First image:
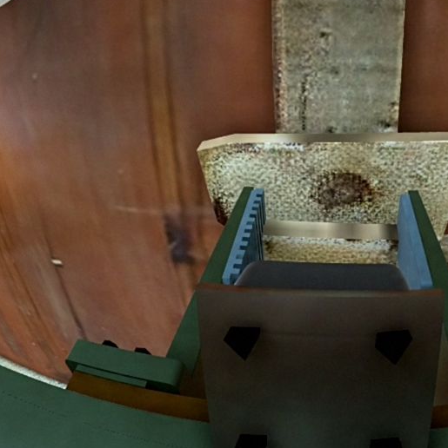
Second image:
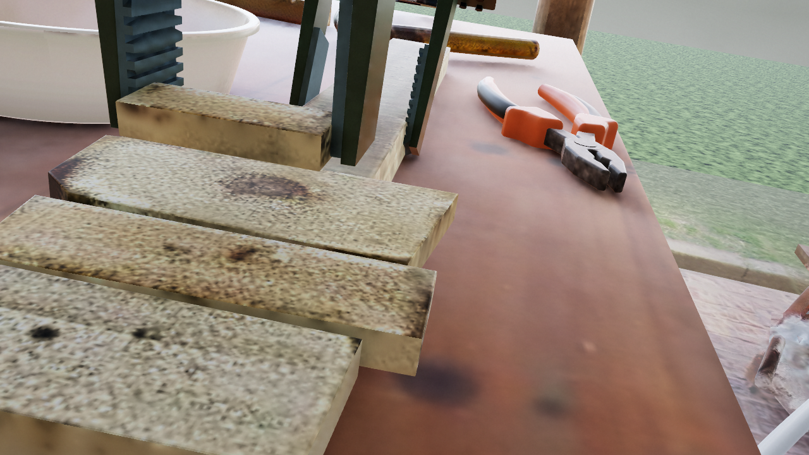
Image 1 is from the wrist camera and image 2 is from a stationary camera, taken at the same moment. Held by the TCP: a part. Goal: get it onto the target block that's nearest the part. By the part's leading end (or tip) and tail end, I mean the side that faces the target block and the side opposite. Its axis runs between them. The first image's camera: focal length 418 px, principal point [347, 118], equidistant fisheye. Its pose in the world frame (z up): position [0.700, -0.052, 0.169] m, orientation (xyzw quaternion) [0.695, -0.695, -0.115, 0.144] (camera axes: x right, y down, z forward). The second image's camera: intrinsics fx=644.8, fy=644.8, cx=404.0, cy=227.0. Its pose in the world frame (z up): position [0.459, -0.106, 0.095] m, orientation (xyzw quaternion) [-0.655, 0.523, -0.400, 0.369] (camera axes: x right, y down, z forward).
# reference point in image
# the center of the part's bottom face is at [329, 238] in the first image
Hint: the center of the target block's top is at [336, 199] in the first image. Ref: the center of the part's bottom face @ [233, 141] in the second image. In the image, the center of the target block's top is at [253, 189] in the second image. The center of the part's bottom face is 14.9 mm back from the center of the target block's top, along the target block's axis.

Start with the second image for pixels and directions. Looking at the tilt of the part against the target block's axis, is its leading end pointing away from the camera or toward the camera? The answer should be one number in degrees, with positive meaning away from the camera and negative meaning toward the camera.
4.6
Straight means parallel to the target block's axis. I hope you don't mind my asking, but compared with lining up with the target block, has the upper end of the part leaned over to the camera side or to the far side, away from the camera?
Camera side
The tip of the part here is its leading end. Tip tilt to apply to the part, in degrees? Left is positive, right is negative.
+2.9°
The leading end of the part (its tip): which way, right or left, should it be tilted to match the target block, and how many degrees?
Left, 2.9°
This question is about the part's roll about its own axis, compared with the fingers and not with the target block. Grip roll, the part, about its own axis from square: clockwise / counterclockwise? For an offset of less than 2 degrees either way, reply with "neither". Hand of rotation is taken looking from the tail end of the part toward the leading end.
neither
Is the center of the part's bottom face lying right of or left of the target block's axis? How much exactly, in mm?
5.4 mm left
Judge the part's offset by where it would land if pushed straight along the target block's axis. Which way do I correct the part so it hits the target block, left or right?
right
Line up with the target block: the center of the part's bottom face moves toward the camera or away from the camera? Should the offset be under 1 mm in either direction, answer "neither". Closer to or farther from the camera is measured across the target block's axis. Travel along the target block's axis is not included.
Away
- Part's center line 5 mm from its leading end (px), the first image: [329, 247]
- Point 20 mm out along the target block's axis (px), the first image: [337, 229]
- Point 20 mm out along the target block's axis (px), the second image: [257, 115]
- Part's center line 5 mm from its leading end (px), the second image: [233, 122]
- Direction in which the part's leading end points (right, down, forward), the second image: [-0.10, 0.87, 0.49]
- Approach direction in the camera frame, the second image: [-0.14, 0.90, 0.41]
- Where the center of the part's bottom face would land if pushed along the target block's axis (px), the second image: [231, 198]
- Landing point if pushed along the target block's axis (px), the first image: [329, 216]
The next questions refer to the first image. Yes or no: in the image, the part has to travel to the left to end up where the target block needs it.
No
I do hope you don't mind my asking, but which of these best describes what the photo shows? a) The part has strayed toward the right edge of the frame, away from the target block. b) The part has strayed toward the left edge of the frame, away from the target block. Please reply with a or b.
b
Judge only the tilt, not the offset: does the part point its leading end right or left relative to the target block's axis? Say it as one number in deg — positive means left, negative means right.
-1.3
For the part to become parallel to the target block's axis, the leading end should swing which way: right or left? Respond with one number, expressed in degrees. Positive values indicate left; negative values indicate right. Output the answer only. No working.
1.3
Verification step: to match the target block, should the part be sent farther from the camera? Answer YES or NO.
NO
